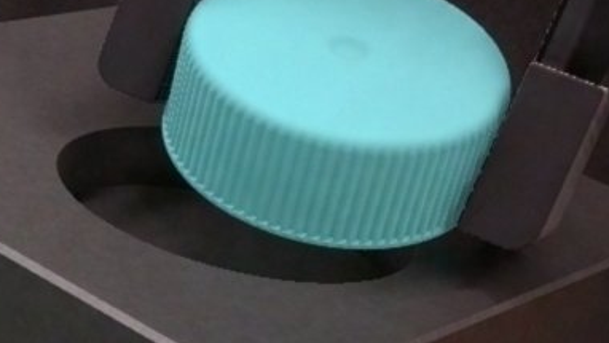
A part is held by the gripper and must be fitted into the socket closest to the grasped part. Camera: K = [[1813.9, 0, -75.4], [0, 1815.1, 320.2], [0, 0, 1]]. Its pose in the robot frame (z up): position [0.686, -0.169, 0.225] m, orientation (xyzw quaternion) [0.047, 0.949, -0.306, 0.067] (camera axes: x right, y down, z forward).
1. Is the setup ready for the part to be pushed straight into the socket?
No. Tilt the part's tail end 16° to the far side, pivoting on its leading end. Shift the part 7 mm left and 4 mm to the near side. Then guide it straight in.

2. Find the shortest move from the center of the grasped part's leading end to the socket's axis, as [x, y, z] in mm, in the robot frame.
[7.6, 0.4, 3.2]

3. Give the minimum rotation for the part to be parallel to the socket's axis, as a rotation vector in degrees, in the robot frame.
[15, -7, 2]

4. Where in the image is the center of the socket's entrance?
(236, 198)

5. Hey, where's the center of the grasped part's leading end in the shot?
(322, 146)

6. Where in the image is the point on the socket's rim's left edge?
(59, 151)

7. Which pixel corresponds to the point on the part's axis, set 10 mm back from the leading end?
(343, 69)

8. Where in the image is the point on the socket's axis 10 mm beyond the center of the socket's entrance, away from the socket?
(259, 113)

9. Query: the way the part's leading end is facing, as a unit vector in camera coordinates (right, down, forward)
[-0.07, 0.74, 0.67]

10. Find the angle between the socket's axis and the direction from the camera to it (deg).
69°

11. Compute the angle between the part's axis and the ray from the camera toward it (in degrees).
55°

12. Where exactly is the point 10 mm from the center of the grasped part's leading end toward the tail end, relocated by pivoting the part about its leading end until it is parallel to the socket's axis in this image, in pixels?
(348, 59)

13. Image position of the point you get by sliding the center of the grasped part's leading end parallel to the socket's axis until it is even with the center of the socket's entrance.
(305, 204)
